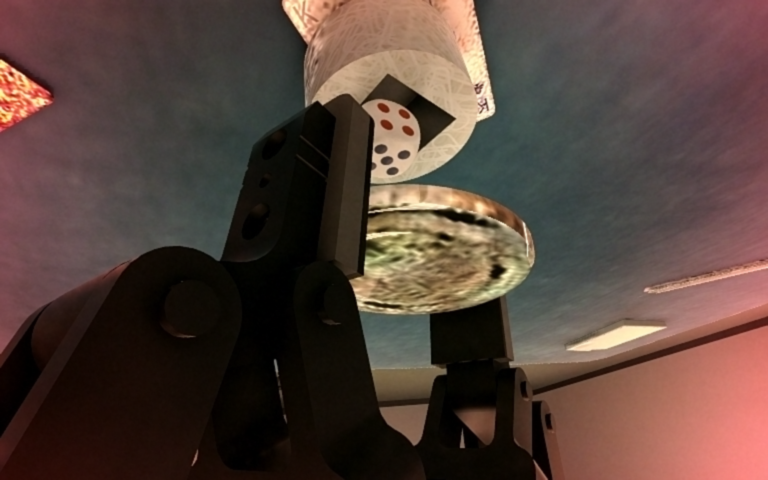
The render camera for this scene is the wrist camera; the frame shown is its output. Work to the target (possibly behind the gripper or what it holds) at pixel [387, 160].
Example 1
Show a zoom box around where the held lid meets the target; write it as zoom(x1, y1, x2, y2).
zoom(150, 20, 570, 440)
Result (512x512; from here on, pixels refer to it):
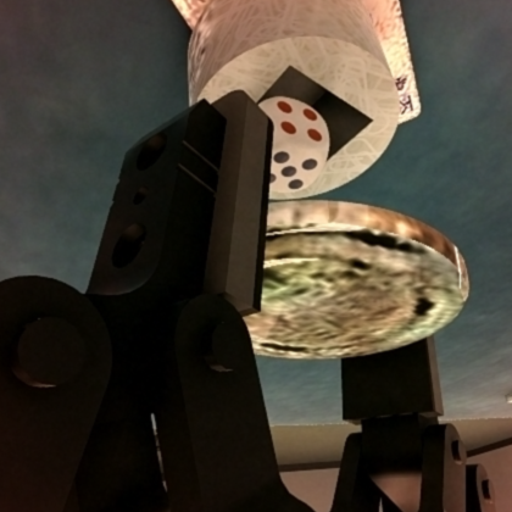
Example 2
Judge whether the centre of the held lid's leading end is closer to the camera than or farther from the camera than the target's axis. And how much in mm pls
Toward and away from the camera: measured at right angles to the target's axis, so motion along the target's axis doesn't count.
closer, 3.8 mm
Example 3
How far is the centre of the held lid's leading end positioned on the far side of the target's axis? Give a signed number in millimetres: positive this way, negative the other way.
-3.8
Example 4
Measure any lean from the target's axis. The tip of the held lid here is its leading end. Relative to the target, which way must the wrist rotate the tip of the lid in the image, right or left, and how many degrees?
Left, 9 degrees
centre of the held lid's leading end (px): (310, 292)
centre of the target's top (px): (289, 171)
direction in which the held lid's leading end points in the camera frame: [0.03, -0.87, 0.50]
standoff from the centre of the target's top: 36.0 mm
